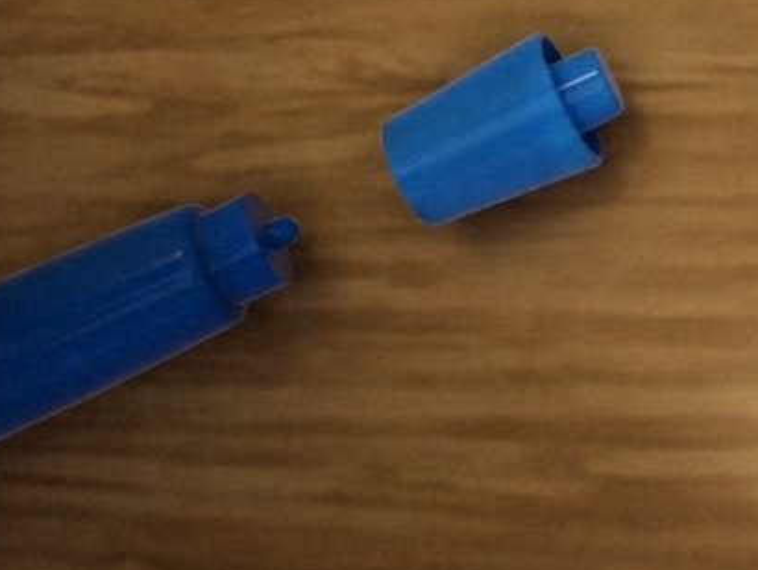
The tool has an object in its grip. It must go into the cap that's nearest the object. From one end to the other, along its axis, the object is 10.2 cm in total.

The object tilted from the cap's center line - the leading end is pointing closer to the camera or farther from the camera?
farther

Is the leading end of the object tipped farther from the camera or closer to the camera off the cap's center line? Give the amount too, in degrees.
farther, 8.3°

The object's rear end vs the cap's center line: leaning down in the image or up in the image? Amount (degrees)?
up, 1.2°

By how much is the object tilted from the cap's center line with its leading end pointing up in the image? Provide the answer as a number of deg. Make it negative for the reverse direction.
-1.2

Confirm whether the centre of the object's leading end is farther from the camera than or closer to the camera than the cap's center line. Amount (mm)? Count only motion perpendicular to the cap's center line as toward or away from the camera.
closer, 0.1 mm

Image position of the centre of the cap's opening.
(410, 173)

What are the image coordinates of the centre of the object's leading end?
(298, 224)

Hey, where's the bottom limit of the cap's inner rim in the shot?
(433, 221)

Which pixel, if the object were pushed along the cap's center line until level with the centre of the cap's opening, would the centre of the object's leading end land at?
(409, 171)
